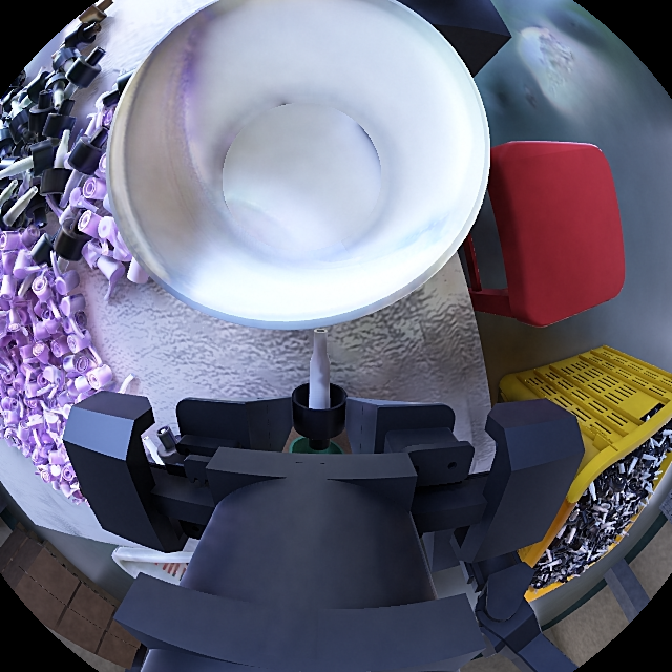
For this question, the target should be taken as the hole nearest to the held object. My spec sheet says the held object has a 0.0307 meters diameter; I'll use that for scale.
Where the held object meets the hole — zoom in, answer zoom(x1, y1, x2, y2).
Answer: zoom(210, 290, 450, 530)
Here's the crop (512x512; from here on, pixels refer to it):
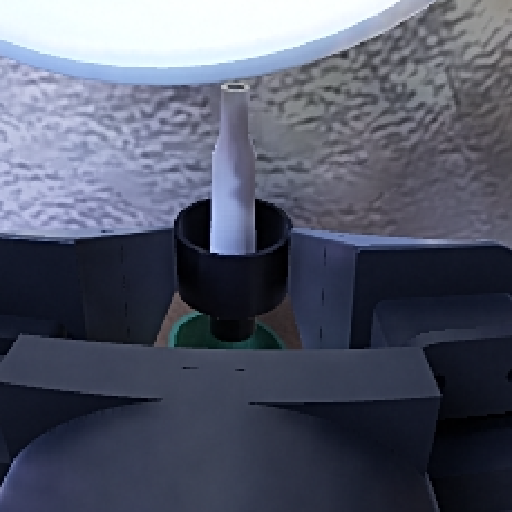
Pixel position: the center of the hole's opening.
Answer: [229, 348]
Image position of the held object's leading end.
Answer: [232, 327]
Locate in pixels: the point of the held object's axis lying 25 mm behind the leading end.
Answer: [232, 256]
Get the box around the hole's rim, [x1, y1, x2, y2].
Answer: [174, 313, 283, 388]
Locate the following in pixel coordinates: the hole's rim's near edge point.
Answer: [218, 385]
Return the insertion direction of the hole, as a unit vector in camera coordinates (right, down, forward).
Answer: [-0.24, 0.92, 0.30]
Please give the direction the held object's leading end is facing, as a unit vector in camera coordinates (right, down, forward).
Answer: [-0.04, 0.94, 0.33]
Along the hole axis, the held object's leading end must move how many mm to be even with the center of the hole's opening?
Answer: 6.7 mm
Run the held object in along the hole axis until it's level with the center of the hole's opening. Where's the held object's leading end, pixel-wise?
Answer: [227, 343]
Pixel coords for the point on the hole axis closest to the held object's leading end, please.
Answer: [234, 331]
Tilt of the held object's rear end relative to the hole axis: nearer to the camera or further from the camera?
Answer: nearer
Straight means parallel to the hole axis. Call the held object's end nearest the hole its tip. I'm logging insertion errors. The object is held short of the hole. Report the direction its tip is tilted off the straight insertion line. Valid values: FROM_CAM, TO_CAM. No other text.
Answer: FROM_CAM
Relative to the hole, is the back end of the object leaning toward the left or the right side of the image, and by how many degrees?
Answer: Toward the left side, 12 degrees
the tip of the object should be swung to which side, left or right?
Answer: left
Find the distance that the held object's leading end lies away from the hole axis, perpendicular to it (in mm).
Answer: 2.0
